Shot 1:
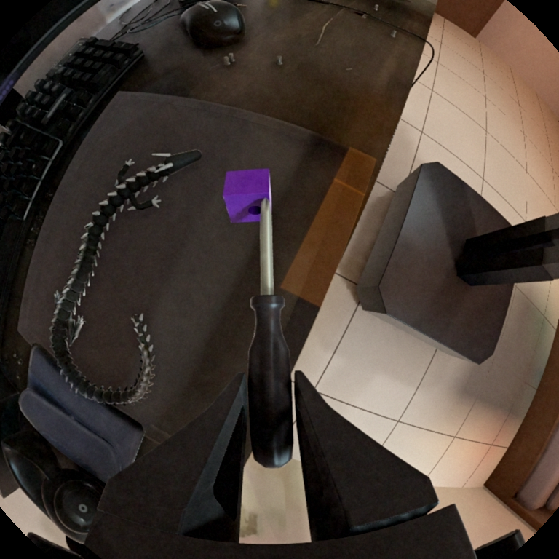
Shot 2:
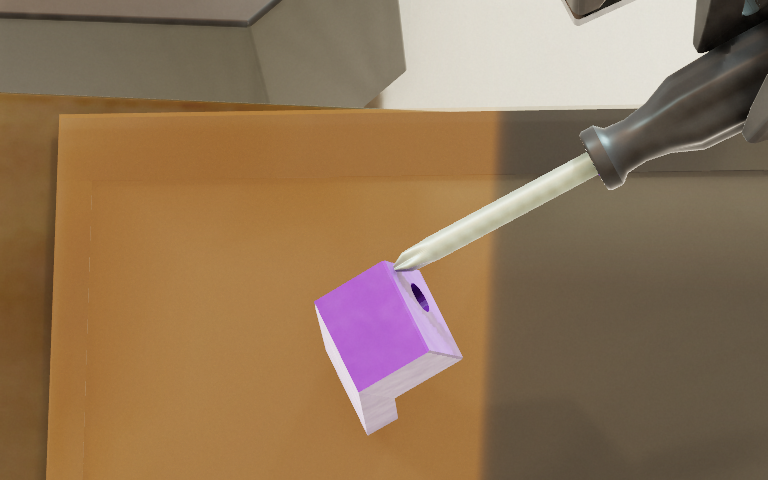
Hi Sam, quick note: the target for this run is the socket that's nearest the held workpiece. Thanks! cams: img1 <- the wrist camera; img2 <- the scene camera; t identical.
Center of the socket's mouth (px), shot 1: (255, 210)
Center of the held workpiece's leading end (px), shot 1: (265, 198)
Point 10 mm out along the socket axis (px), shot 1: (254, 224)
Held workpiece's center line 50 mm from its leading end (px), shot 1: (267, 292)
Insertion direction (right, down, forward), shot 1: [-0.03, -0.91, 0.41]
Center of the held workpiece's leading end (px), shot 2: (394, 269)
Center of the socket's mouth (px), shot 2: (420, 297)
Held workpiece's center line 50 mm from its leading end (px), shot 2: (585, 167)
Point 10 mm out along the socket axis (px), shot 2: (455, 276)
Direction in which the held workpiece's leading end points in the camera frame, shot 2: [-0.88, 0.47, 0.11]
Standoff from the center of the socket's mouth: 0.02 cm
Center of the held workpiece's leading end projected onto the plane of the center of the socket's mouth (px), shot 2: (393, 269)
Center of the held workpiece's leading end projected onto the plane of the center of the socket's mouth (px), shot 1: (265, 198)

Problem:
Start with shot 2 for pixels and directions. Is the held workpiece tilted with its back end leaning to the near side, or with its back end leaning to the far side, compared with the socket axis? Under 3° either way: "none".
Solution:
Far side

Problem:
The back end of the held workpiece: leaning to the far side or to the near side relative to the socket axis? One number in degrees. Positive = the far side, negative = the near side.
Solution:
+9

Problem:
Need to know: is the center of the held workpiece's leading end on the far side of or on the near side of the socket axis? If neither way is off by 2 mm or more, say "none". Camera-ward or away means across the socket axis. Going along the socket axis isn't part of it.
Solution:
Near side

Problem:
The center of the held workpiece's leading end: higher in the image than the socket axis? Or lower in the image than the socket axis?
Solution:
Higher

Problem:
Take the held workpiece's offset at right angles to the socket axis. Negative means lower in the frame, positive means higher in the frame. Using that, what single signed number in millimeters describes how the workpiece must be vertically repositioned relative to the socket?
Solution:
-8.8 mm

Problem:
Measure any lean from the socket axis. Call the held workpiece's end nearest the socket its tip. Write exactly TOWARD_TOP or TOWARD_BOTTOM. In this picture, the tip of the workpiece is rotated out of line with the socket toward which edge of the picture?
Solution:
TOWARD_TOP

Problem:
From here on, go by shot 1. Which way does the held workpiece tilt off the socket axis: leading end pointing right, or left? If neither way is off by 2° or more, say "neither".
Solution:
neither

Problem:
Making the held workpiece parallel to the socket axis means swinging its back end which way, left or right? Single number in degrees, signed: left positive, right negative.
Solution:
+1

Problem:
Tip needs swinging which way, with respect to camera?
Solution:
Away from the camera.
